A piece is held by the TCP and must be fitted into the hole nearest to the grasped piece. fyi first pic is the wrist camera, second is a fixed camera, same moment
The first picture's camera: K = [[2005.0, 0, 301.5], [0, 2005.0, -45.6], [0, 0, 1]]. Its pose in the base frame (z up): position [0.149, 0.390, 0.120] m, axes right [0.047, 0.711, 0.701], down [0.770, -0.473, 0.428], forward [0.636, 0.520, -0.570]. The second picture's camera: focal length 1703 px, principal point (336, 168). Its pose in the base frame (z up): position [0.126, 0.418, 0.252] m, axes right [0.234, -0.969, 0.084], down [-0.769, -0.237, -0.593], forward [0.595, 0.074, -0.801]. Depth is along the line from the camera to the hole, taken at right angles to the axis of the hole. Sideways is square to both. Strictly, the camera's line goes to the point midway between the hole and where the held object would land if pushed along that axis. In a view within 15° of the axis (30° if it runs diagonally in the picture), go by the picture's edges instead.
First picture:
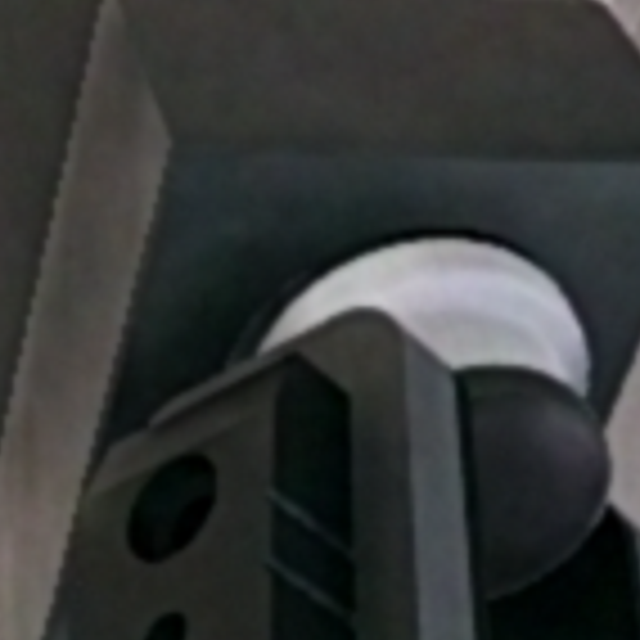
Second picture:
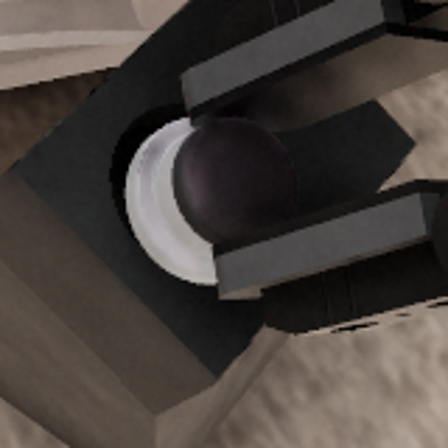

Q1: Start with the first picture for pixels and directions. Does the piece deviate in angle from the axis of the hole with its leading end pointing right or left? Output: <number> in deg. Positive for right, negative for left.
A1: 2
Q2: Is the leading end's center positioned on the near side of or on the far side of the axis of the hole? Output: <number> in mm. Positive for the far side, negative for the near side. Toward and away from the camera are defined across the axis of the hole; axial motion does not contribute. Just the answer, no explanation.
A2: -4.3
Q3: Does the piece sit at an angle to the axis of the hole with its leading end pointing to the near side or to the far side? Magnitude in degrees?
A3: 4° to the far side
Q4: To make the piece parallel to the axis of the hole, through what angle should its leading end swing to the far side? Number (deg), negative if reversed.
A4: -4
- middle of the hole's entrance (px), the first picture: (393, 370)
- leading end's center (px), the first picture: (410, 368)
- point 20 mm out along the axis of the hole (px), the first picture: (494, 589)
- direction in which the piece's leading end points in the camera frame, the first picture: [-0.22, -0.49, 0.84]
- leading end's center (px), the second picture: (198, 204)
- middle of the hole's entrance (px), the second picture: (194, 188)
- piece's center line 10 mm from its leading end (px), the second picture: (233, 185)
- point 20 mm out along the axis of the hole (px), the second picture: (261, 138)
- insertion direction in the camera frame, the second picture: [-0.50, 0.34, 0.79]
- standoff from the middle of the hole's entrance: 4.3 mm
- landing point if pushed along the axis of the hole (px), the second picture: (184, 214)
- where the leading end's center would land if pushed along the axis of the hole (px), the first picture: (390, 326)
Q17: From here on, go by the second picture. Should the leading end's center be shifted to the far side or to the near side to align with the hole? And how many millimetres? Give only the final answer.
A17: 3.9 mm to the far side
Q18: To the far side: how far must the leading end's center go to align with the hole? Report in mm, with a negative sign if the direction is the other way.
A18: 3.9
